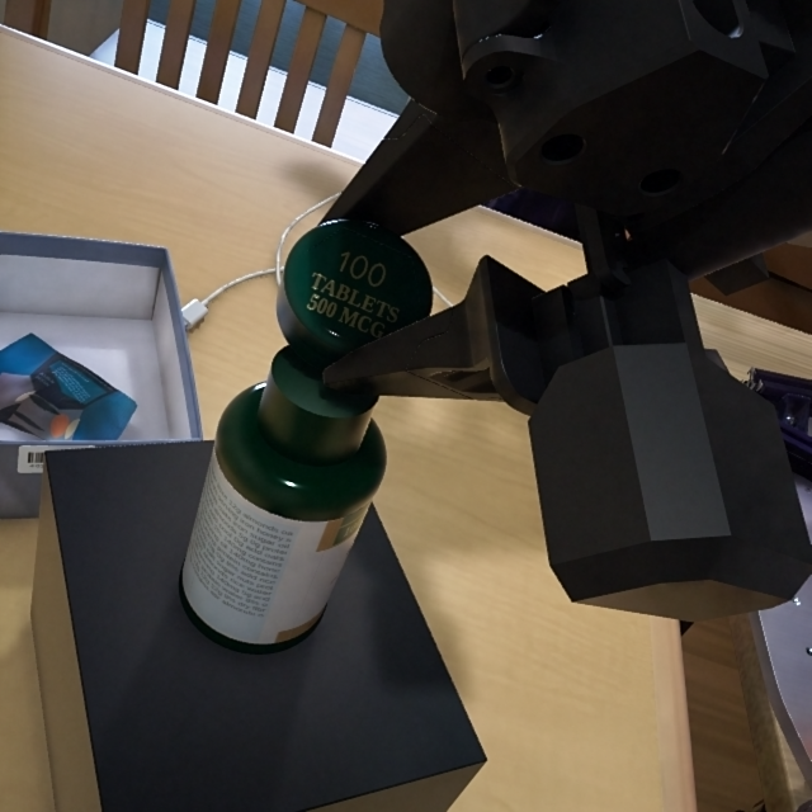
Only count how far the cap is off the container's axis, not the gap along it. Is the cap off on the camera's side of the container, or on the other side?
the other side

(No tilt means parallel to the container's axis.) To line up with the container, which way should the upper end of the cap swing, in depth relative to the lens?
Away from the lens

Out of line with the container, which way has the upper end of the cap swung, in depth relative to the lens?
Toward the lens
